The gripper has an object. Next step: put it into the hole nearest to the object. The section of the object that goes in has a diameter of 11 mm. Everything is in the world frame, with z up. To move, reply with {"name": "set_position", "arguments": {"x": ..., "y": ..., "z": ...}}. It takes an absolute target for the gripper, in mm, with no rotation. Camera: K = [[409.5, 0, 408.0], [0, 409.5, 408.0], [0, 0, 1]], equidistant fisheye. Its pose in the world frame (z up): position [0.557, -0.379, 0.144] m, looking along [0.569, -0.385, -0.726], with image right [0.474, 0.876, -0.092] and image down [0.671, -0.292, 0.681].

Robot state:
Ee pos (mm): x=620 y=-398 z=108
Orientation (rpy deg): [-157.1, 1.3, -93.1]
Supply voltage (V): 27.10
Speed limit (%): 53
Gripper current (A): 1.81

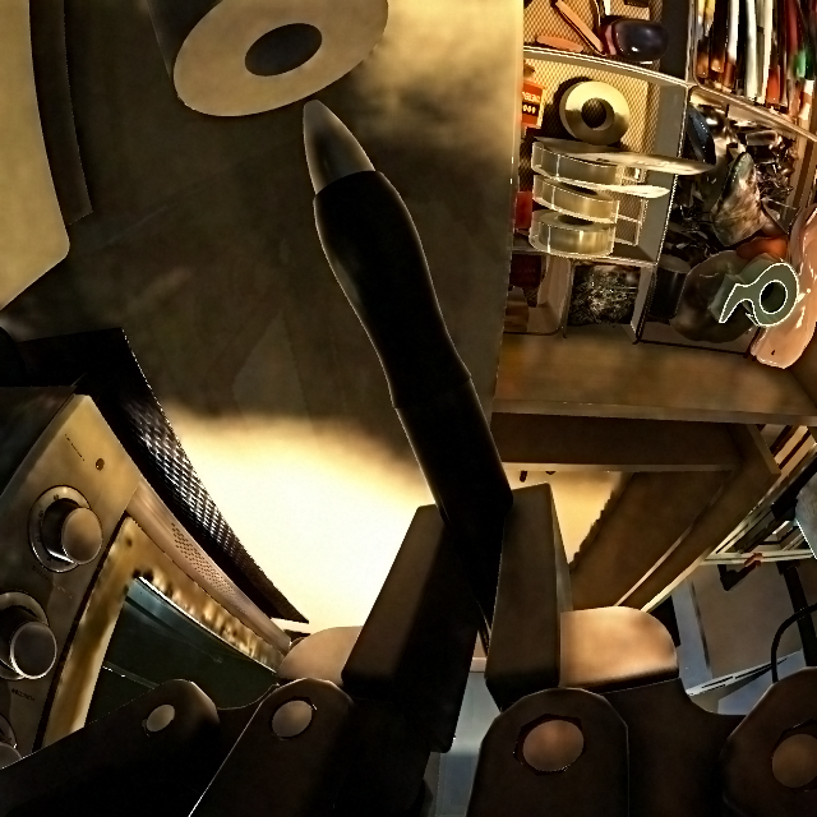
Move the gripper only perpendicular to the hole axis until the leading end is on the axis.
{"name": "set_position", "arguments": {"x": 621, "y": -399, "z": 106}}
